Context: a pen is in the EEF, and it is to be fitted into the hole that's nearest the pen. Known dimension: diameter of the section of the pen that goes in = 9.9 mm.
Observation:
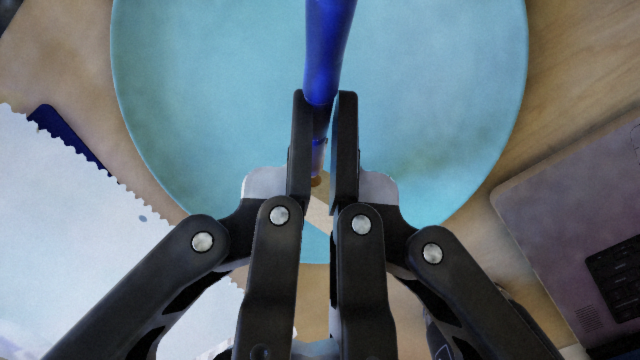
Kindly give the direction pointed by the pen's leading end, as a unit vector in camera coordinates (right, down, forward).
[-0.06, 0.28, 0.96]
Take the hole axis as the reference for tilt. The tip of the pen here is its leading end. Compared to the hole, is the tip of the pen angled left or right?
Left.
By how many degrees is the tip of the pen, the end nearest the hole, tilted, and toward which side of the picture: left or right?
2° to the left
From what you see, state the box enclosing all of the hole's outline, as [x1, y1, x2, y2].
[302, 173, 321, 187]
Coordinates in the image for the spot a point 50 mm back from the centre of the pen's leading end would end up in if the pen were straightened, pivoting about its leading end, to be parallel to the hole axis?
(312, 99)
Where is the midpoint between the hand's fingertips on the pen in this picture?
(317, 105)
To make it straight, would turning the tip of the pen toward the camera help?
Yes
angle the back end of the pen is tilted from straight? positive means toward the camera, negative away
+26°
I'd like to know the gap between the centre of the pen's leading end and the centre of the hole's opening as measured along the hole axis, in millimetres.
6.3 mm
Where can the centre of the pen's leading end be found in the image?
(311, 172)
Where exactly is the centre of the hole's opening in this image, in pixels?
(312, 180)
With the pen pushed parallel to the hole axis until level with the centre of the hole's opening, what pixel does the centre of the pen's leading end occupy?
(311, 180)
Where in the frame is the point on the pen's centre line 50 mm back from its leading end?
(315, 138)
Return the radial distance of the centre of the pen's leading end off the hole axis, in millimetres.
0.3 mm
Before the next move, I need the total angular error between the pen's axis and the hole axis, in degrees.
26°
